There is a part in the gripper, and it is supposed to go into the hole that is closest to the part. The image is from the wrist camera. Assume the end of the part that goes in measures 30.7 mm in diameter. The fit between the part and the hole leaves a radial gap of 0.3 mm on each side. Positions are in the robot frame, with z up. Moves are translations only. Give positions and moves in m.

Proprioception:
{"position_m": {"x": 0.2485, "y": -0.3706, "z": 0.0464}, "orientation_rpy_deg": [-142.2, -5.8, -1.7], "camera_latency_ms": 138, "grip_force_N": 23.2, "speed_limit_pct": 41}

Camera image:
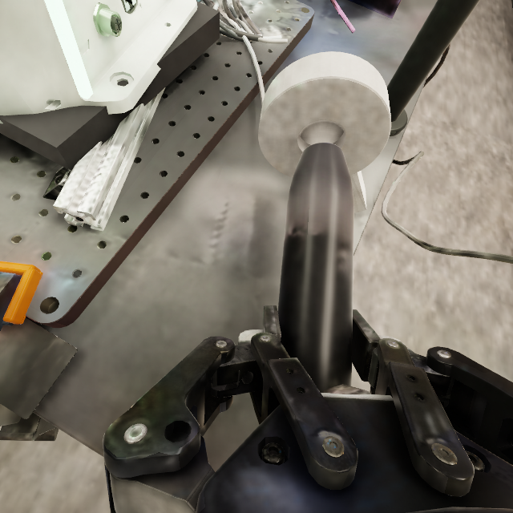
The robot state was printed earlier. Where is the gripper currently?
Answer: {"x": 0.2485, "y": -0.3706, "z": 0.0464}
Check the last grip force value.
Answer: 23.2 N
